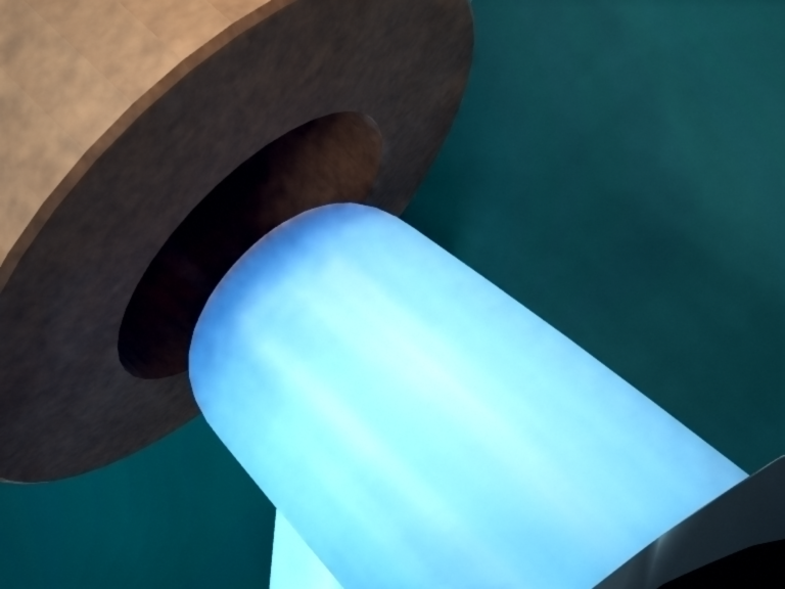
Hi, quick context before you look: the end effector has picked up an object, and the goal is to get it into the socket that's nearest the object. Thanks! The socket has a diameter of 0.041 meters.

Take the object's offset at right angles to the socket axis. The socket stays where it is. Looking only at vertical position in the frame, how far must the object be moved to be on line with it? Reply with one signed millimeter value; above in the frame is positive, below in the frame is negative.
+2.2 mm
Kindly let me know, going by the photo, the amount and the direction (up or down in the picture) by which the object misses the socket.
Down, 2.2 mm
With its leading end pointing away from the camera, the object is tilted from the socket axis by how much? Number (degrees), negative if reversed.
-1
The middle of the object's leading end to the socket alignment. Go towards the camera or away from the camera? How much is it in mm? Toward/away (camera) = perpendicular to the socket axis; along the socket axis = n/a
Away, 2.8 mm
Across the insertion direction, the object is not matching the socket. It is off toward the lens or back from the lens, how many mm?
Toward the lens, 2.8 mm.
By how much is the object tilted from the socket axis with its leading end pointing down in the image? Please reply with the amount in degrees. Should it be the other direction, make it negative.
1
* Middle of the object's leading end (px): [253, 270]
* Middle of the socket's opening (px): [261, 252]
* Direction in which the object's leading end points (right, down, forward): [-0.73, -0.65, 0.19]
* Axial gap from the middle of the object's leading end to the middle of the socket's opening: 1.9 mm
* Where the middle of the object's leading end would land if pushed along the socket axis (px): [242, 259]
